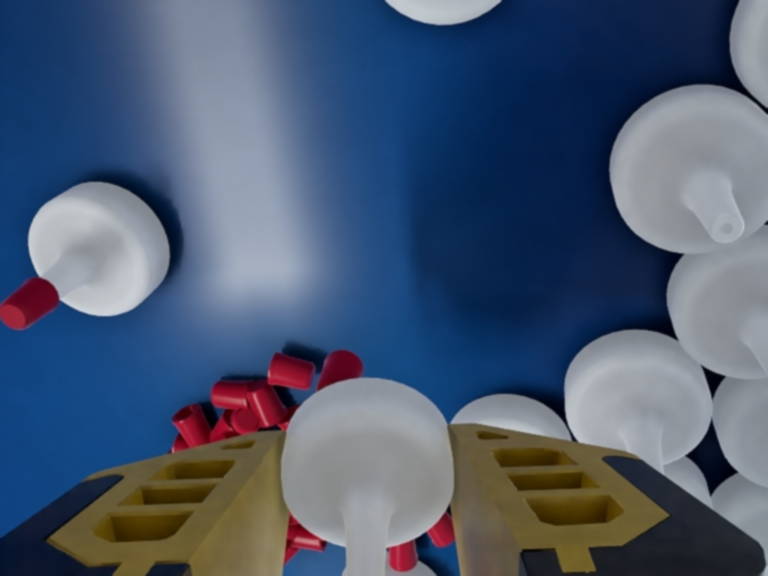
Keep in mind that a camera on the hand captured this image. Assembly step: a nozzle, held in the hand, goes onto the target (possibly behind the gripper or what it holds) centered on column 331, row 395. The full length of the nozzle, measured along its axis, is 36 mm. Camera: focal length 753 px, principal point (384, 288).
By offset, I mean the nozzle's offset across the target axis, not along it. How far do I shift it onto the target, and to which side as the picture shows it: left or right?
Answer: 10 mm to the left

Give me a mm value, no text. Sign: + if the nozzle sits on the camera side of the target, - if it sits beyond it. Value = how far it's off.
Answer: -4

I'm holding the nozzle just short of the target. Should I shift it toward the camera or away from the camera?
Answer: I should shift it toward the camera.

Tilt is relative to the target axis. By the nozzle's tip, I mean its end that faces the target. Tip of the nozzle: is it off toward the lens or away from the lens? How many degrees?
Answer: Away from the lens, 4°

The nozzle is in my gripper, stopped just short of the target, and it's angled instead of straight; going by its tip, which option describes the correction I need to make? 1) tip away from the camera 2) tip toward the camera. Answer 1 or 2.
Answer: 2

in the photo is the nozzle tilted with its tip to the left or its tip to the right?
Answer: left

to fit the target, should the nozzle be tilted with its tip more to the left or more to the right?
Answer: right

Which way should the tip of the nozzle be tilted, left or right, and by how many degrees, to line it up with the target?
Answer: Right, 11 degrees
